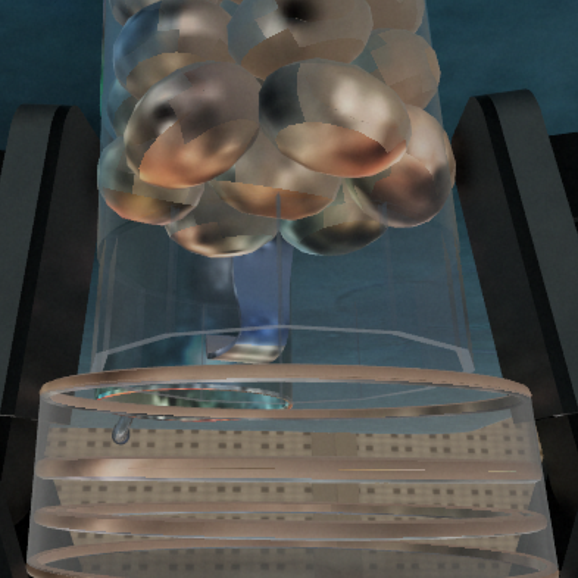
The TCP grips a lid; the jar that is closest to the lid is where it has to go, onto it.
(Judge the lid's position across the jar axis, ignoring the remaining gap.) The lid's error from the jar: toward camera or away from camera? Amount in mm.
Toward camera, 8.6 mm.
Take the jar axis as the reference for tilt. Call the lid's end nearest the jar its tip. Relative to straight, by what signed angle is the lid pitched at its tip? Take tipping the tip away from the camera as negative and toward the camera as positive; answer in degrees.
+5°
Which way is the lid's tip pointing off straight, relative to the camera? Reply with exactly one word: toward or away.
toward
